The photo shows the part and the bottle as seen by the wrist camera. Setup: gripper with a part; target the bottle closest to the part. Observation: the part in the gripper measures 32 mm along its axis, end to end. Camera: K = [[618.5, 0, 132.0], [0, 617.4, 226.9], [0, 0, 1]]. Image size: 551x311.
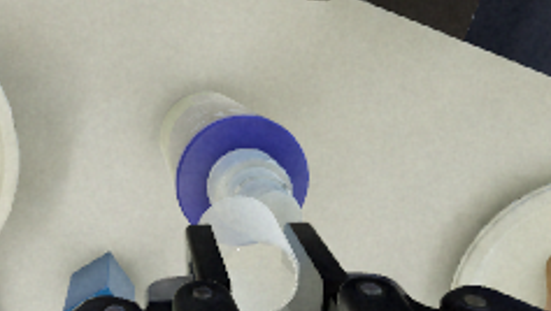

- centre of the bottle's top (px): [273, 219]
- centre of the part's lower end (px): [236, 235]
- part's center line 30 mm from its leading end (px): [257, 277]
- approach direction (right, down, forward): [0.00, -0.28, 0.96]
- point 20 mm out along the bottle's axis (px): [290, 239]
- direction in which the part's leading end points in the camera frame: [-0.02, -0.35, 0.94]
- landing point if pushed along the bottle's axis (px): [235, 233]
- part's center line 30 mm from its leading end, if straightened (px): [256, 270]

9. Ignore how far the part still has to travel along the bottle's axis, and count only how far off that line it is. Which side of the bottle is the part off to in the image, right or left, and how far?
Left, 11.2 mm

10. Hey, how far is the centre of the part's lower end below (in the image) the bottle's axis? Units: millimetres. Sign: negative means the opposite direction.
4.3

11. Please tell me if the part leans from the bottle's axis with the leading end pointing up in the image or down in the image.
up
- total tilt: 4 degrees
